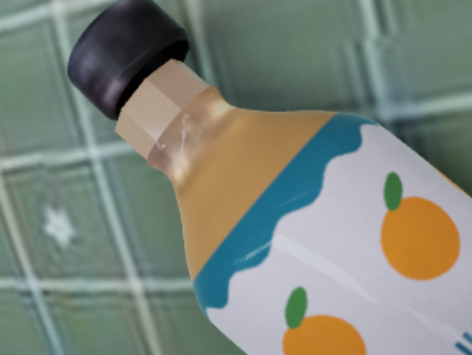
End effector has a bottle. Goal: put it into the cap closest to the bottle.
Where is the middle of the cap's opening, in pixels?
(152, 79)
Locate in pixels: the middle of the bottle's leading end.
(148, 95)
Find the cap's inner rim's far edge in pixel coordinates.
(162, 89)
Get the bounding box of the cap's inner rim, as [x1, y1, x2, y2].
[115, 39, 188, 118]
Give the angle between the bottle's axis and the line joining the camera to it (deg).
75 degrees
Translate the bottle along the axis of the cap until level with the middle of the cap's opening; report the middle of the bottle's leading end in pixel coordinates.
(142, 90)
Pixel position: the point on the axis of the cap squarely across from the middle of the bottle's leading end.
(158, 84)
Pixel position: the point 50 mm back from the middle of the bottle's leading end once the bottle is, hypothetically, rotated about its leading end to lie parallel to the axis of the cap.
(298, 230)
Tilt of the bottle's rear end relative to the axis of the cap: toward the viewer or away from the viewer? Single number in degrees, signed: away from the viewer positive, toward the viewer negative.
1
